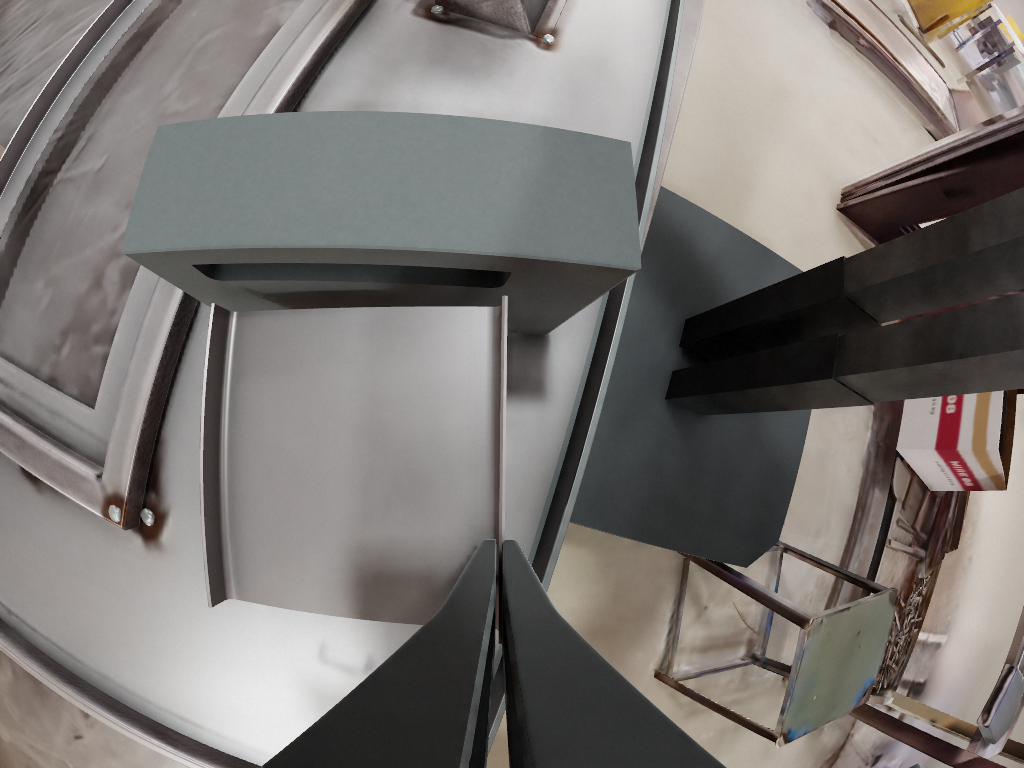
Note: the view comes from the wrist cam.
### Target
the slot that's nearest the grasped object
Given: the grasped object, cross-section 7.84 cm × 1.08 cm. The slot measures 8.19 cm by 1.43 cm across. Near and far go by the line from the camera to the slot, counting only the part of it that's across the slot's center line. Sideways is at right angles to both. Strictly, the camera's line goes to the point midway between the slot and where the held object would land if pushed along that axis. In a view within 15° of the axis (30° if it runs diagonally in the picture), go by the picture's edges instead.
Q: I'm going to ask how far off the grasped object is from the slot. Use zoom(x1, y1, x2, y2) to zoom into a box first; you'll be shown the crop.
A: zoom(90, 110, 670, 690)
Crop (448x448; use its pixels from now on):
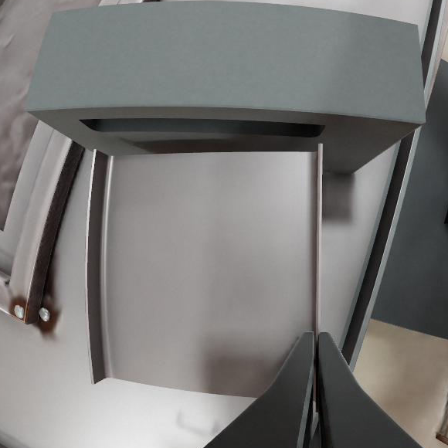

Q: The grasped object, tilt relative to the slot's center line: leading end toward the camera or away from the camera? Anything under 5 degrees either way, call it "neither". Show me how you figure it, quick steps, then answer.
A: If it were straight, the grasped object would be seen about 76° from end-on
It's seen about 74° from end-on
Its back end leans 76 - 74 = 2° toward the camera, so its leading end points away from the camera
So: neither

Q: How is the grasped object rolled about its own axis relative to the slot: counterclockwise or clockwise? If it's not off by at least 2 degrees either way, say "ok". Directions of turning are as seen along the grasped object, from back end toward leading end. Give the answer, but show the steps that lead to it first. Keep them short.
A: Across its leading end, its midline runs from (101, 153) to (322, 148)
Matched to the slot, that would run from (91, 148) to (320, 154)
So it's rolled about 10° counterclockwise
So: Counterclockwise
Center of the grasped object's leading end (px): (200, 149)
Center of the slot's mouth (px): (198, 125)
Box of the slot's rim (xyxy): [77, 119, 326, 138]
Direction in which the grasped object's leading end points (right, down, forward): [0.01, -0.99, 0.11]
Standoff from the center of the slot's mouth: 7.6 mm
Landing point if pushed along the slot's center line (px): (202, 126)
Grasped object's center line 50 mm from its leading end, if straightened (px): (194, 306)
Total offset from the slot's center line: 1.6 mm
